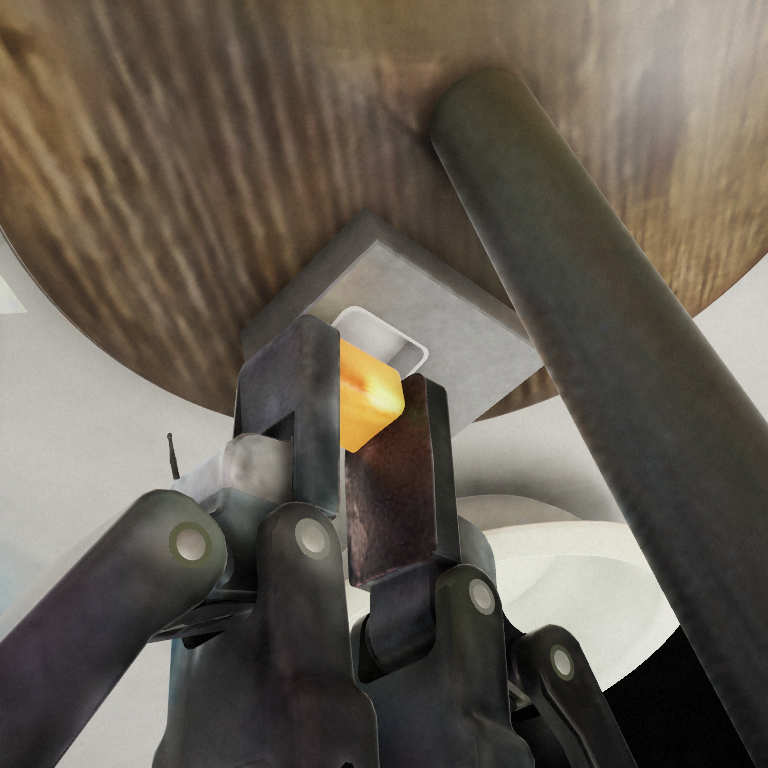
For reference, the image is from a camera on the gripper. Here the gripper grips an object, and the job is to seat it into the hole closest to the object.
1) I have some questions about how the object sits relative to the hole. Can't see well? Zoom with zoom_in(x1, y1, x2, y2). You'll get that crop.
zoom_in(170, 150, 550, 530)
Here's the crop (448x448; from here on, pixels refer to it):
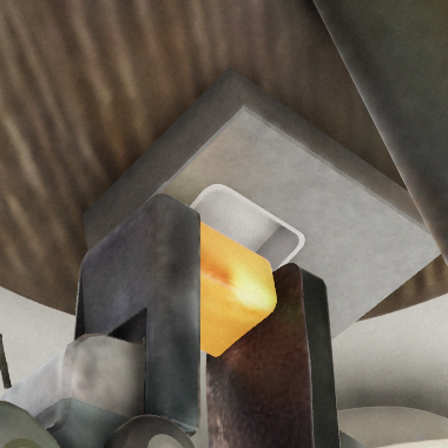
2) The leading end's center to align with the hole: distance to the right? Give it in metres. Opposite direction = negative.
0.0058
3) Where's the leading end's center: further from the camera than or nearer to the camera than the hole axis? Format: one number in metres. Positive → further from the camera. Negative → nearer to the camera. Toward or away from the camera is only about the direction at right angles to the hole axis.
-0.0068
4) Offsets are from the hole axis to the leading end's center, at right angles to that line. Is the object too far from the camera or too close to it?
Too close to the camera, by 6.8 mm.
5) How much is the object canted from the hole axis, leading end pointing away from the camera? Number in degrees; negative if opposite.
-2
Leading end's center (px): (199, 260)
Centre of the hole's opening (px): (231, 245)
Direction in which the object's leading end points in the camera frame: [-0.19, -0.75, 0.63]
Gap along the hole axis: 0.0074 m
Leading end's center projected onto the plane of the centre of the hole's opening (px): (191, 228)
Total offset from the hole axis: 0.0090 m
